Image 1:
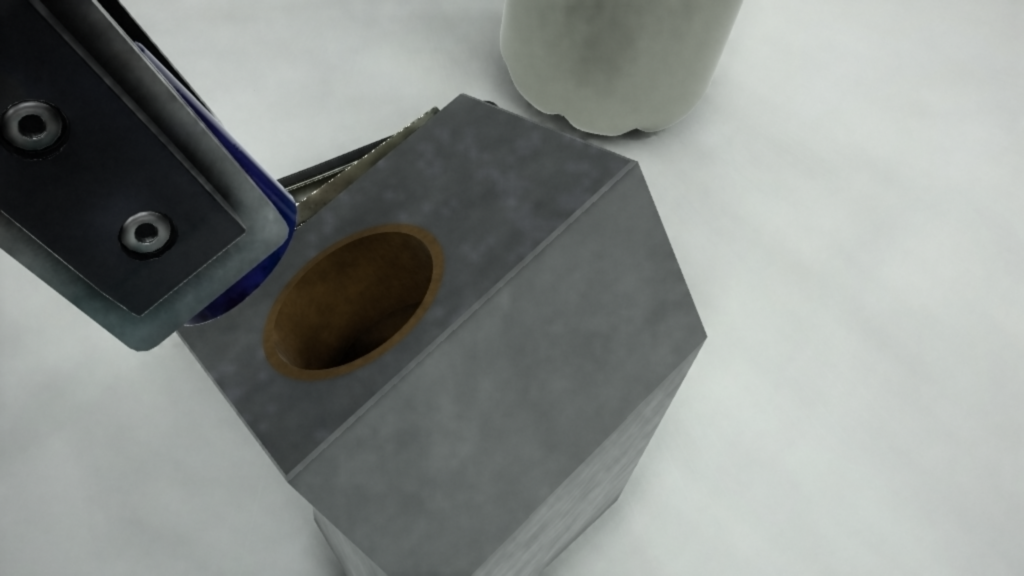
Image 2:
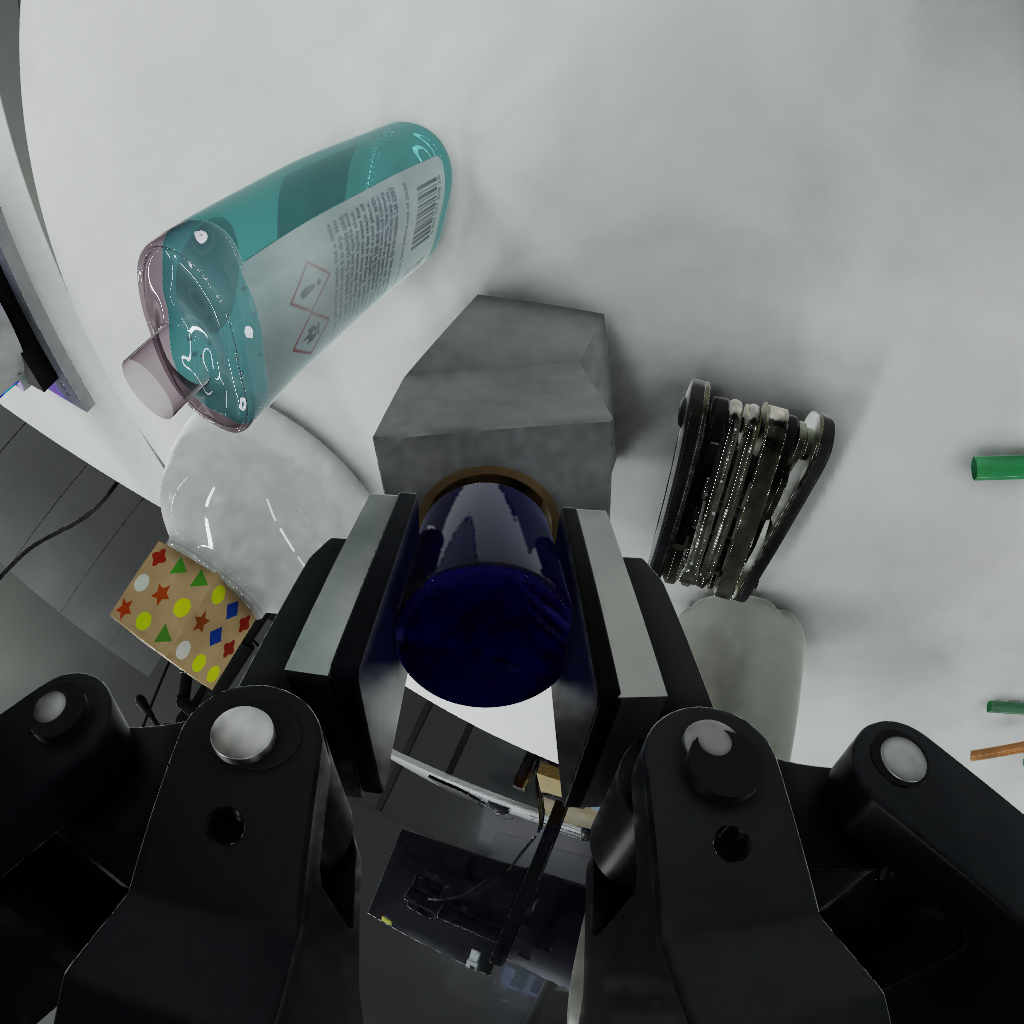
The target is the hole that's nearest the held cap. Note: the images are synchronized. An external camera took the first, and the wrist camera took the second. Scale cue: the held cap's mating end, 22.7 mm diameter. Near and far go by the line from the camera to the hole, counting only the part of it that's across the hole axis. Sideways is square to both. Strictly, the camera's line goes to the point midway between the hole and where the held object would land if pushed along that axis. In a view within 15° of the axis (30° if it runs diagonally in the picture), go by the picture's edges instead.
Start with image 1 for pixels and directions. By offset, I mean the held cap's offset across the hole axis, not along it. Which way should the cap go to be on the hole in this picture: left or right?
right

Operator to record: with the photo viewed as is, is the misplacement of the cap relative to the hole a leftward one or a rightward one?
Leftward

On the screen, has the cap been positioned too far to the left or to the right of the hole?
It has been positioned too far to the left.

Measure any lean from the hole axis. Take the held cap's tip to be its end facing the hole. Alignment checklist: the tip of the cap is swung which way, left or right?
right

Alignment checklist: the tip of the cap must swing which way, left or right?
left

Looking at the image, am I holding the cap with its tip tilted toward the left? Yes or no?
No
